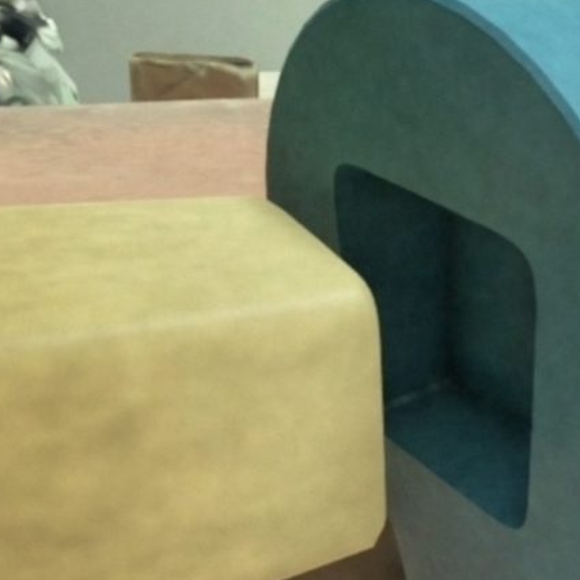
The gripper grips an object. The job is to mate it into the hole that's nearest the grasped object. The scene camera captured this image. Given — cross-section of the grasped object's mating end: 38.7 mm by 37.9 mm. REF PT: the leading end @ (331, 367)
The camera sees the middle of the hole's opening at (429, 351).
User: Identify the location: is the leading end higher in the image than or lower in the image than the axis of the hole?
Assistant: higher
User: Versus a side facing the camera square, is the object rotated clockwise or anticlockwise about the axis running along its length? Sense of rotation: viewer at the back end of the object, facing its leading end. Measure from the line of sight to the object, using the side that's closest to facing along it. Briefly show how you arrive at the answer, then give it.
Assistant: Across its leading end, its midline runs from (320, 232) to (339, 479)
Square to the camera, that would run from (295, 228) to (364, 498)
So it's rolled about 29° clockwise
=> clockwise
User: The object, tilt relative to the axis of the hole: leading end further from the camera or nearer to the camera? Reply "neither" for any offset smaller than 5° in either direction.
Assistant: nearer
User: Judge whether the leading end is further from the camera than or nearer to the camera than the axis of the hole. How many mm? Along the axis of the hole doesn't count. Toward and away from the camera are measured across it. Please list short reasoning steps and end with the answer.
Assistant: Leading end at (331, 367), hole at (429, 351)
Gap along the axis ≈ 7.9 mm
Pushed straight in, it lands at (381, 350)
Its miss has a component of 43.9 px further from the camera
Scale that way ≈ 3.67 px/mm
Offset = 43.9 / 3.67 = 12.0 mm
=> 12.0 mm further
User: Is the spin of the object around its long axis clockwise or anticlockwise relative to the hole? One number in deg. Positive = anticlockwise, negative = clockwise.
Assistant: 1
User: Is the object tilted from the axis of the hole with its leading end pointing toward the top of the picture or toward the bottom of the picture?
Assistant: down
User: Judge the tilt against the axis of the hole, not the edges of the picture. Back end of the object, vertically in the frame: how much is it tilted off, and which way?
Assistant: 8°, up
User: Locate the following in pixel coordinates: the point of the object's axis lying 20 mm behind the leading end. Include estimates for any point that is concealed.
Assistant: (169, 399)
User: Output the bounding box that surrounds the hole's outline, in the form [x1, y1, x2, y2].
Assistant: [327, 152, 538, 544]
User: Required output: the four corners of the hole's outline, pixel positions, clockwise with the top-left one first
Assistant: (327, 152), (538, 249), (527, 544), (359, 417)
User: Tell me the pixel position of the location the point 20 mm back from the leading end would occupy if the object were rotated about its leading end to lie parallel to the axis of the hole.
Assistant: (180, 420)
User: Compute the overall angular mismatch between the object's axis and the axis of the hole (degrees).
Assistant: 10
